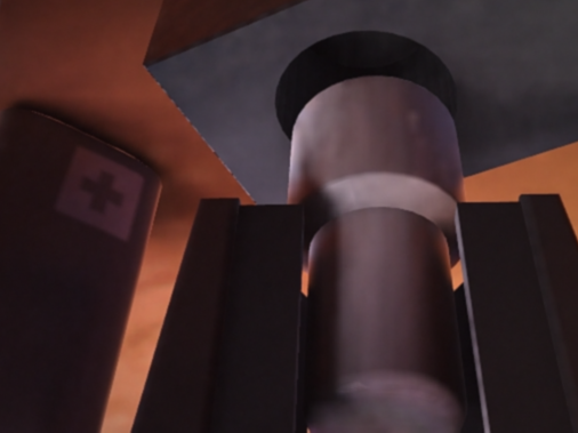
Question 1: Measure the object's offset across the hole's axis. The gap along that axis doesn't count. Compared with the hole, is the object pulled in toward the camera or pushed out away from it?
Pushed out
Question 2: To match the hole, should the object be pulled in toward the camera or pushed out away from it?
Pulled in
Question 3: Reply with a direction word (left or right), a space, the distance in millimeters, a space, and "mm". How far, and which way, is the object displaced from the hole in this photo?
right 1.1 mm
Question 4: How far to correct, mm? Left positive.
1.1 mm
